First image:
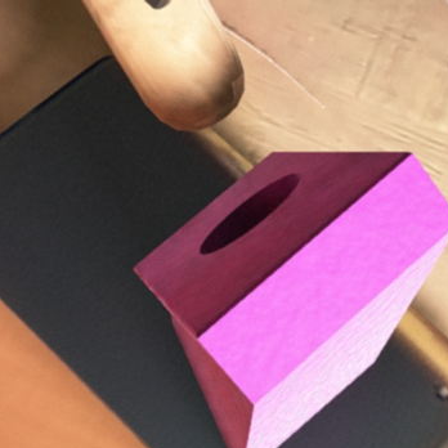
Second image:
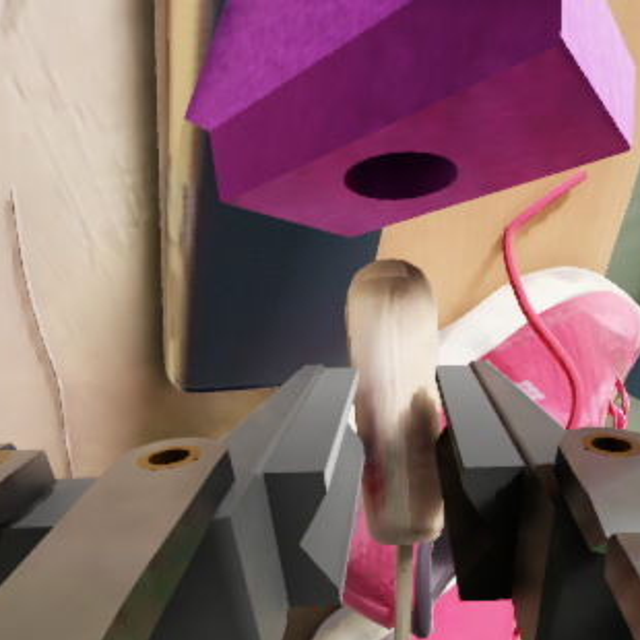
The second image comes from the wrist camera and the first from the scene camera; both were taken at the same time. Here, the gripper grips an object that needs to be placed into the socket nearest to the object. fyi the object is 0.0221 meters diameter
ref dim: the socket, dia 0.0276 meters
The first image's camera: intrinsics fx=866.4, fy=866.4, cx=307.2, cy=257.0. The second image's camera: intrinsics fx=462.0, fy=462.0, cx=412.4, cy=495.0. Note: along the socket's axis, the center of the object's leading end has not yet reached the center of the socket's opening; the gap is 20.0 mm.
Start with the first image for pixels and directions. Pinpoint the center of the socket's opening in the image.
(249, 213)
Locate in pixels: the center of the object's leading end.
(217, 120)
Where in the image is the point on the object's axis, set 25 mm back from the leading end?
(153, 14)
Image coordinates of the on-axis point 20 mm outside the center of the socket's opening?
(192, 140)
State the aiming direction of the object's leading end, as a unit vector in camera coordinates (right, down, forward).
[0.49, 0.81, 0.33]
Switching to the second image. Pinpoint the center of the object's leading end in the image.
(388, 264)
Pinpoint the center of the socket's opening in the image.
(400, 178)
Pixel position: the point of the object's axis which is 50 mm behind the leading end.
(401, 470)
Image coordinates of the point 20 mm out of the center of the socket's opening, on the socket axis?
(406, 268)
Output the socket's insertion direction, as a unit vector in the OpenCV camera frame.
[-0.07, -0.96, -0.25]
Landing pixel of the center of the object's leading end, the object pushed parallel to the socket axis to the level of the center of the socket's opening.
(381, 170)
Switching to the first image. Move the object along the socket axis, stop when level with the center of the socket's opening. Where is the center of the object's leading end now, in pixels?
(273, 192)
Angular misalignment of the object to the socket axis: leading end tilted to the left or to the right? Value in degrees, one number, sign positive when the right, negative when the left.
-6.5
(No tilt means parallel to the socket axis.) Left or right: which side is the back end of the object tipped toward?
Right
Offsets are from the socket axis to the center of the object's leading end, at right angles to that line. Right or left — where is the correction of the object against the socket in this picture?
Left
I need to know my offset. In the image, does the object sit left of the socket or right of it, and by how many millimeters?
Right of it, 7 mm
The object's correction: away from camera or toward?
Toward the camera.
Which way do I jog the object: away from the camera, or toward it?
toward
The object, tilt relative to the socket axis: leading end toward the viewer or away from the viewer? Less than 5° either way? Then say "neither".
neither
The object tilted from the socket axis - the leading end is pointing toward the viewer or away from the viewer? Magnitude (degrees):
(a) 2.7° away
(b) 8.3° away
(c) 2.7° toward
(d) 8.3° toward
a
